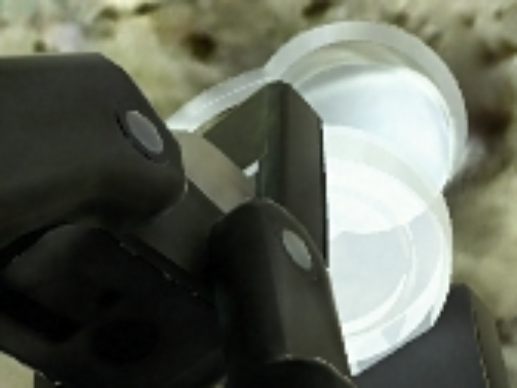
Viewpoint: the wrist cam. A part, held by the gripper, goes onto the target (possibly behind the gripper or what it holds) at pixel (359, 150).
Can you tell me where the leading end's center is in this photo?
(322, 240)
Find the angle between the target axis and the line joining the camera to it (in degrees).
25
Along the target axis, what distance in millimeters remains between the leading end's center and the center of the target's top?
22.3 mm
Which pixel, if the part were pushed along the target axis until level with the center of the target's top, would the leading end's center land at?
(317, 163)
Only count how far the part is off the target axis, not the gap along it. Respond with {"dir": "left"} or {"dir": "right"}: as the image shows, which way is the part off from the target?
{"dir": "left"}
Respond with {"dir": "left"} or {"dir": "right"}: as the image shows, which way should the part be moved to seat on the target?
{"dir": "right"}
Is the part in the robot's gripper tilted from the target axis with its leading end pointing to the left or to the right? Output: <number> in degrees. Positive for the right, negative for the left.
4
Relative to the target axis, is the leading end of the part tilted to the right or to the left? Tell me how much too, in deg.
4° right
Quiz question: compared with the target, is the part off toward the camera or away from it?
Away from it
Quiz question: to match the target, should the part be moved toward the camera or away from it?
Toward it
